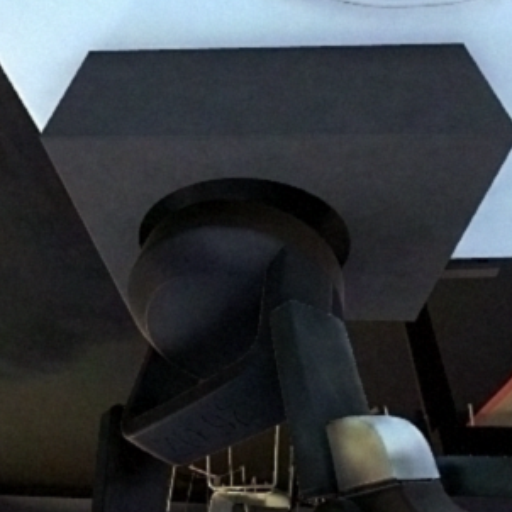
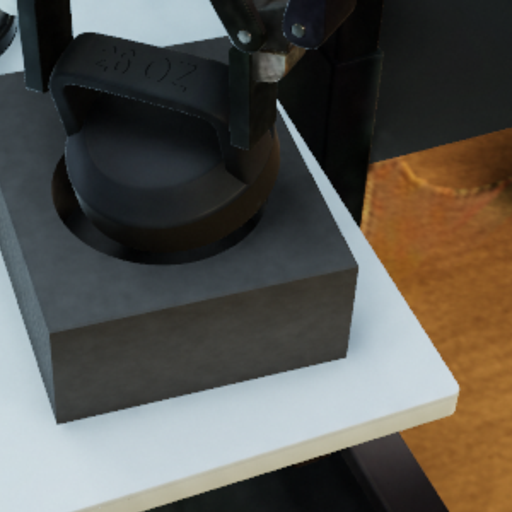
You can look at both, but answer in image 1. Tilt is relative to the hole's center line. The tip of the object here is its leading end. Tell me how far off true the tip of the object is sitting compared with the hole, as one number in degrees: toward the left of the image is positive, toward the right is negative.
-7°
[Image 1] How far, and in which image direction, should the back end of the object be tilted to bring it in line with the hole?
7° to the right
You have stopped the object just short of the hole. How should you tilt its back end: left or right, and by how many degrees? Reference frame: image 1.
Right, 7°
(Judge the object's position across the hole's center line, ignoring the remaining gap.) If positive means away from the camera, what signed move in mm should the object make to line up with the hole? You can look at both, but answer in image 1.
-6 mm
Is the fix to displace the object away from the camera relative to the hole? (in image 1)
No
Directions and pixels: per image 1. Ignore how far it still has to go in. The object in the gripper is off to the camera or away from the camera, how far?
Away from the camera, 6 mm.
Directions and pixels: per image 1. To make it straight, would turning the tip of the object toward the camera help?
Yes
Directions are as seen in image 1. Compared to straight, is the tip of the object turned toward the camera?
No
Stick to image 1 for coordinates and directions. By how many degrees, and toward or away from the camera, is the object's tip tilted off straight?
14 degrees, away from the camera.
